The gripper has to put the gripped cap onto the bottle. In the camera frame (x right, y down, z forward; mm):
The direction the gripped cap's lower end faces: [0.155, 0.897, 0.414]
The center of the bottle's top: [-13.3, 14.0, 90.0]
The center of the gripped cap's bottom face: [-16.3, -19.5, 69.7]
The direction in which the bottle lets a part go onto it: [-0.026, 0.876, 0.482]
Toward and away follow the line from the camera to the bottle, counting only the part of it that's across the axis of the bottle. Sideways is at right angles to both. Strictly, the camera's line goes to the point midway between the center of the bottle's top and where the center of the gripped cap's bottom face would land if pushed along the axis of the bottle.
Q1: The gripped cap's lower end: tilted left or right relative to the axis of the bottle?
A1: right
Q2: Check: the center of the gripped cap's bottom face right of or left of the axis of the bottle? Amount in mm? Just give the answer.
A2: 4.2 mm left
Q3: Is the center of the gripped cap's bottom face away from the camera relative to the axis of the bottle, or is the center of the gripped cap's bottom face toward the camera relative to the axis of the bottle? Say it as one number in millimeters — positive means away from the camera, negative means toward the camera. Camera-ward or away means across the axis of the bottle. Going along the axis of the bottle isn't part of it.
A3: -0.8
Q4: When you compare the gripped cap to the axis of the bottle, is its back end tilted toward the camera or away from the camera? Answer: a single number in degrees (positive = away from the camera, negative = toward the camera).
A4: 6.0
